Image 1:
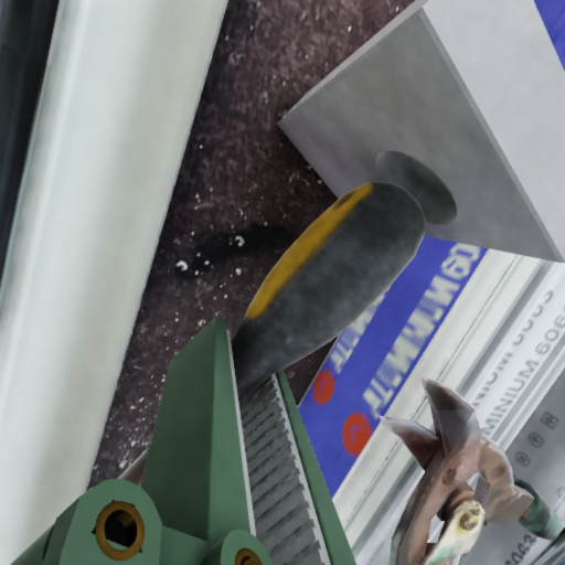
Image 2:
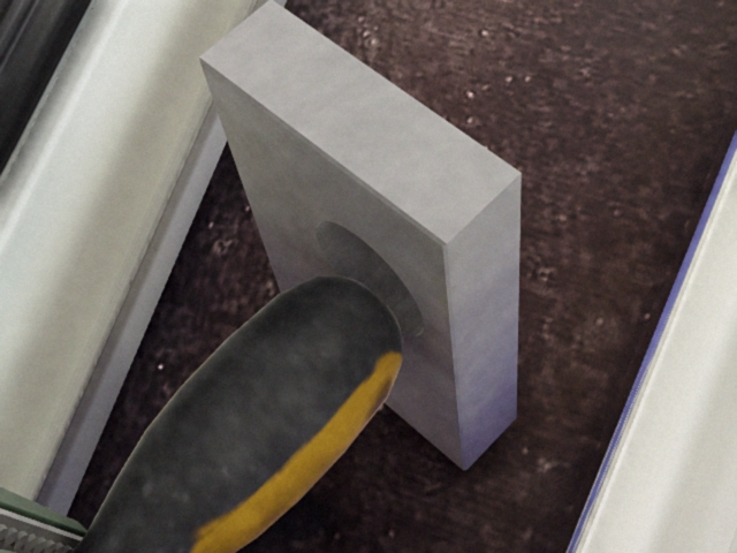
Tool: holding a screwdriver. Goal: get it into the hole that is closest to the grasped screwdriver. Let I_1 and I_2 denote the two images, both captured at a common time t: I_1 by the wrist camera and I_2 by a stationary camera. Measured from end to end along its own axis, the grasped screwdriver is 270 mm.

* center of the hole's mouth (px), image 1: (413, 189)
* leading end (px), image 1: (406, 196)
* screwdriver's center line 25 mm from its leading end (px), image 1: (352, 252)
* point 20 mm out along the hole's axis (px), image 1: (367, 235)
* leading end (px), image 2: (376, 300)
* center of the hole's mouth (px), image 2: (369, 279)
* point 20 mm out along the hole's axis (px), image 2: (298, 346)
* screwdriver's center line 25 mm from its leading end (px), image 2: (293, 388)
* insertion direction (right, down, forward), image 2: [0.70, -0.66, 0.29]
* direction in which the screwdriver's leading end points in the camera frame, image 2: [0.66, -0.69, 0.28]
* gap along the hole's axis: 0.7 mm
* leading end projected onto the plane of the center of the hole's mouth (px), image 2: (379, 297)
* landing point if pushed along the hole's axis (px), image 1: (407, 194)

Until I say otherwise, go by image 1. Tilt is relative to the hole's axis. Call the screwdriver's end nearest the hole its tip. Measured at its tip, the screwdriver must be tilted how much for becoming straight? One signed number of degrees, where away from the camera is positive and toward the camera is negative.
+3°

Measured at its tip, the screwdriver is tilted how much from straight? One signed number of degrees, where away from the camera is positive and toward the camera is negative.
-3°

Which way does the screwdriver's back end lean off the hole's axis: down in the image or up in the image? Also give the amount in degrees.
1° down

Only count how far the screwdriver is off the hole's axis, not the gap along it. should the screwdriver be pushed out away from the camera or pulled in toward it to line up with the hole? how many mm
pulled in toward the camera, 5.4 mm

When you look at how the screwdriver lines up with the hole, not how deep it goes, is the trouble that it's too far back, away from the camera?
Yes
